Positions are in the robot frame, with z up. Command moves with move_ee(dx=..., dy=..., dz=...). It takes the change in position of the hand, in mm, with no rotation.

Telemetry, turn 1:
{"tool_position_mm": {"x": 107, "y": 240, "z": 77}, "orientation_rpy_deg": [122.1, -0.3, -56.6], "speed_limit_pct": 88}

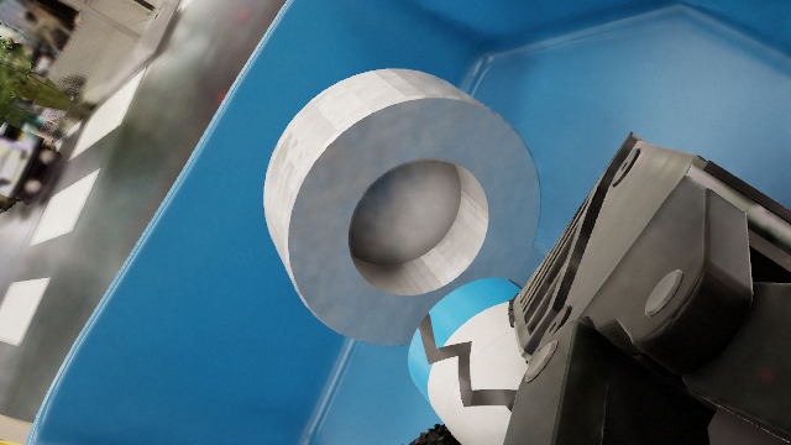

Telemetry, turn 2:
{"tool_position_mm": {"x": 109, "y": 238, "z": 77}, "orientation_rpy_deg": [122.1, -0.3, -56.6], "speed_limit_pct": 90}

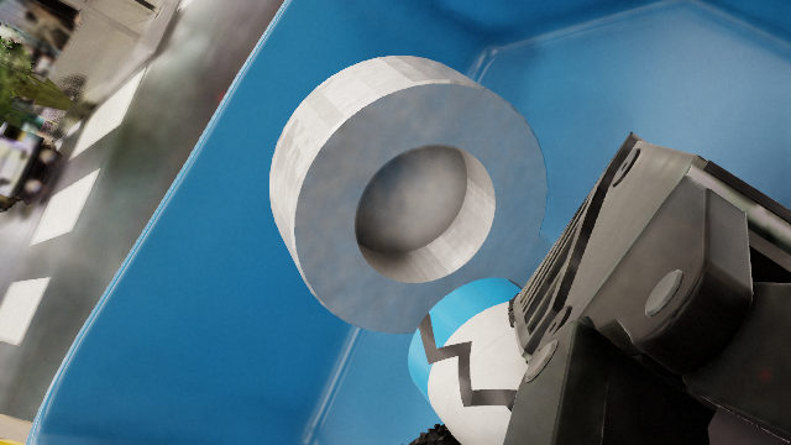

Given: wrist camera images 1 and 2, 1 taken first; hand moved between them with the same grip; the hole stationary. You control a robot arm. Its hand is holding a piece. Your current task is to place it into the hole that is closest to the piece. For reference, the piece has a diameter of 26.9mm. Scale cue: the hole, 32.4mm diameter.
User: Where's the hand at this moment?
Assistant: {"x": 109, "y": 238, "z": 77}
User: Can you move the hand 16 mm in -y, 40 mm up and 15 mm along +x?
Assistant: move_ee(dx=15, dy=-16, dz=40)
